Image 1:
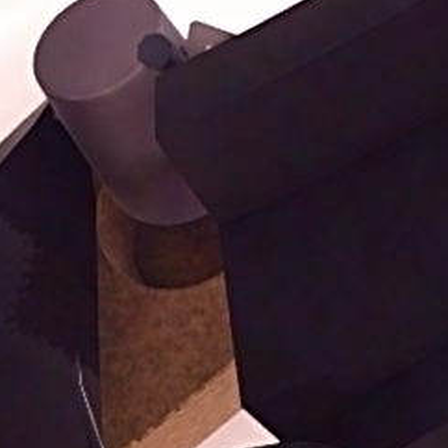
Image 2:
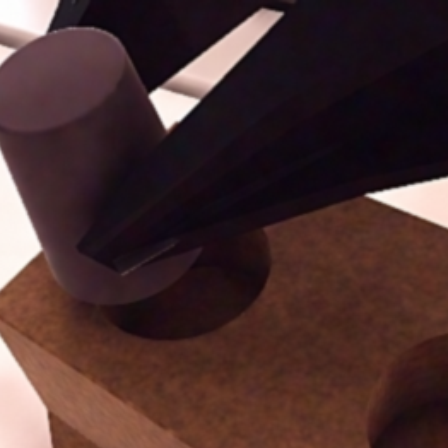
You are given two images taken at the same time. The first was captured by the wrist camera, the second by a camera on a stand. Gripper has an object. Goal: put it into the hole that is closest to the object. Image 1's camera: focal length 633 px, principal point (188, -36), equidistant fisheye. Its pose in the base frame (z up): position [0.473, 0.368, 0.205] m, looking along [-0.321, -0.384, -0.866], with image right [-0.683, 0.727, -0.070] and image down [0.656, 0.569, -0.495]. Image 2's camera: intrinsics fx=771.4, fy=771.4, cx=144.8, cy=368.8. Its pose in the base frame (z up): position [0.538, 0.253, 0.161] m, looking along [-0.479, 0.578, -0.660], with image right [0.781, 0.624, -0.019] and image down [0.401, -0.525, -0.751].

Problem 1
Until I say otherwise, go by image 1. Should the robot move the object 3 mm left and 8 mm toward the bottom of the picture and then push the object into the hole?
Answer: No. Swing the object's tail end 2 degrees right and 4 degrees toward the bottom of the picture, pivoting on its leading end. Then make that move, and guide it straight in.

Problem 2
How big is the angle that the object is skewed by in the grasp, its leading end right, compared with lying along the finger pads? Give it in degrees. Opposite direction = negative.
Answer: -6

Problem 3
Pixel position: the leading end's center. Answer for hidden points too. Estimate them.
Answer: (176, 152)

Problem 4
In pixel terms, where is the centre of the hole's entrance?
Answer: (174, 206)

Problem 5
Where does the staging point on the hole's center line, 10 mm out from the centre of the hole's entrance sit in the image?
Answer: (156, 187)

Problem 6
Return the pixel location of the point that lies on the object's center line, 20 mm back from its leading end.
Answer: (133, 94)

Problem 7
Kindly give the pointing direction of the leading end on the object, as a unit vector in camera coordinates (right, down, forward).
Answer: [0.34, 0.69, 0.64]

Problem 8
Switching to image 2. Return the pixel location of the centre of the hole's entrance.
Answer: (179, 265)

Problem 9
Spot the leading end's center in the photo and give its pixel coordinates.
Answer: (126, 236)

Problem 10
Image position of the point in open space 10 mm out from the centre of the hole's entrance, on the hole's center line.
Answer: (168, 226)

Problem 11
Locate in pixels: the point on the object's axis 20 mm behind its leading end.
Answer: (88, 153)

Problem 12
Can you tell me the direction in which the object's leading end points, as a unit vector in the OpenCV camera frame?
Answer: [0.28, 0.49, 0.82]

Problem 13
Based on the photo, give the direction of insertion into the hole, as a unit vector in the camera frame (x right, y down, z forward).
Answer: [0.22, 0.54, 0.81]

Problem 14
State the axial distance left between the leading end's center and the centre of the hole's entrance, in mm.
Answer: 8

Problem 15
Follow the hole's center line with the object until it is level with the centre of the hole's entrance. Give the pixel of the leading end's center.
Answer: (136, 264)

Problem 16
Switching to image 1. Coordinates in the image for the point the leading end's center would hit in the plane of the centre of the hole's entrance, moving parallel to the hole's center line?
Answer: (189, 169)
